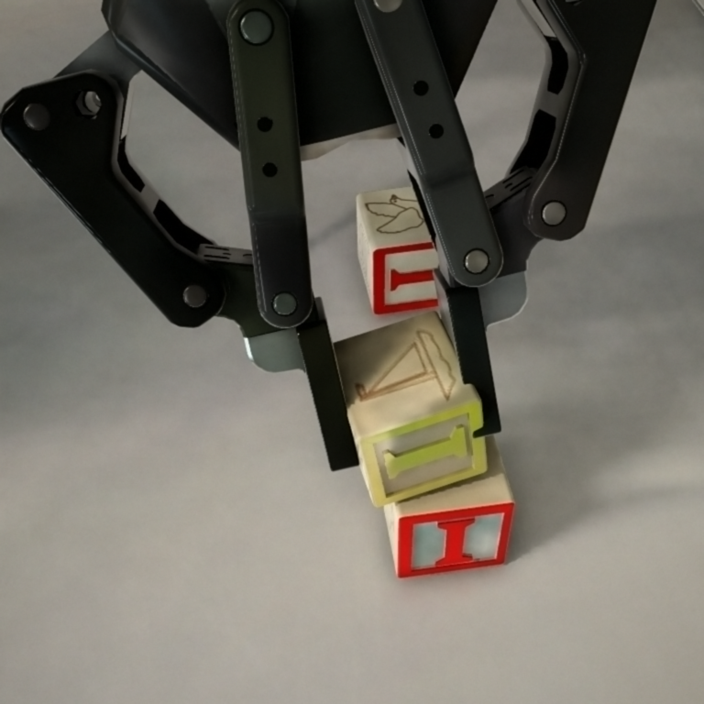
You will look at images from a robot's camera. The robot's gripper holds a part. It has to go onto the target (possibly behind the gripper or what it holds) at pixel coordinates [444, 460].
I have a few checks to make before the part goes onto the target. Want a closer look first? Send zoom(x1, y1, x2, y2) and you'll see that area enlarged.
zoom(240, 250, 580, 590)
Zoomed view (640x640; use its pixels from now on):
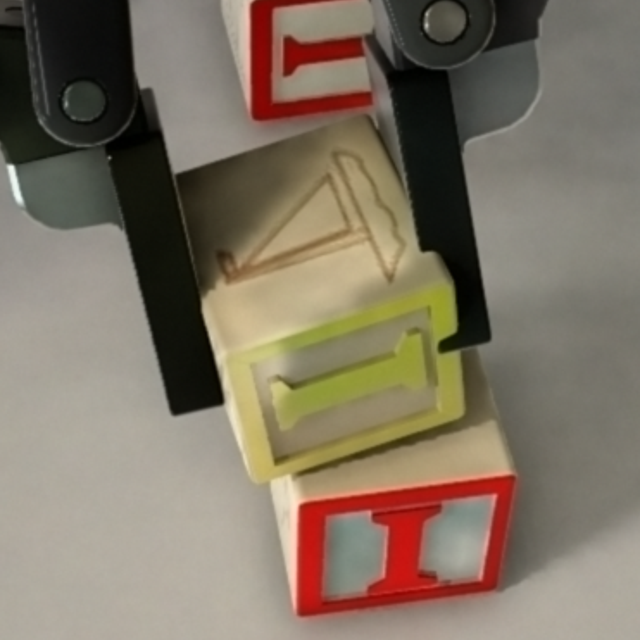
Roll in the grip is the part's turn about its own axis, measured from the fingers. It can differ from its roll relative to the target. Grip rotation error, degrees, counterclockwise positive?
+6°
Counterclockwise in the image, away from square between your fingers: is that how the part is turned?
Yes
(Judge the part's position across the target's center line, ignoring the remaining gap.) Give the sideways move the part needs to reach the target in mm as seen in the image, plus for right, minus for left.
+8.5 mm
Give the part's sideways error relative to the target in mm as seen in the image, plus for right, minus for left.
-8.5 mm
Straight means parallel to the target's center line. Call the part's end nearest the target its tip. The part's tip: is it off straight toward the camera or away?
Away, by 2°.
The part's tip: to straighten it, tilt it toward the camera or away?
Toward, by 2°.
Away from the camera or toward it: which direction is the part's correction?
Toward the camera.
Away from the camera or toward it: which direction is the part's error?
Away from the camera.
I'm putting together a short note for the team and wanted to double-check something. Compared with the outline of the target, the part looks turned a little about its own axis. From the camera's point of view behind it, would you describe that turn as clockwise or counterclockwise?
Counterclockwise
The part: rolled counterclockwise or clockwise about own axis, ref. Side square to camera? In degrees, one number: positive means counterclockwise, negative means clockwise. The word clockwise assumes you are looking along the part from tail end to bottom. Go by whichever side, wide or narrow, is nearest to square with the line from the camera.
10
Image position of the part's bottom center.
x=324, y=363
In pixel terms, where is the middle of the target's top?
x=384, y=395
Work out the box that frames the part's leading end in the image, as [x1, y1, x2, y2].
[191, 250, 467, 488]
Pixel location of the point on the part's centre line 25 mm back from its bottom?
x=302, y=248
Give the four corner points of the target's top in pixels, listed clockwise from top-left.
x=259, y=322, x=464, y=296, x=520, y=475, x=296, y=505
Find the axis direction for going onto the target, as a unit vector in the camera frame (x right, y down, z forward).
[0.03, 0.69, 0.73]
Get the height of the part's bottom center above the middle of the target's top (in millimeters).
2.3 mm
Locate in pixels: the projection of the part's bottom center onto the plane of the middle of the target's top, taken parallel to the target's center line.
x=323, y=374
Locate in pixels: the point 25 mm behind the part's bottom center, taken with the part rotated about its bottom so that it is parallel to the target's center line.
x=328, y=242
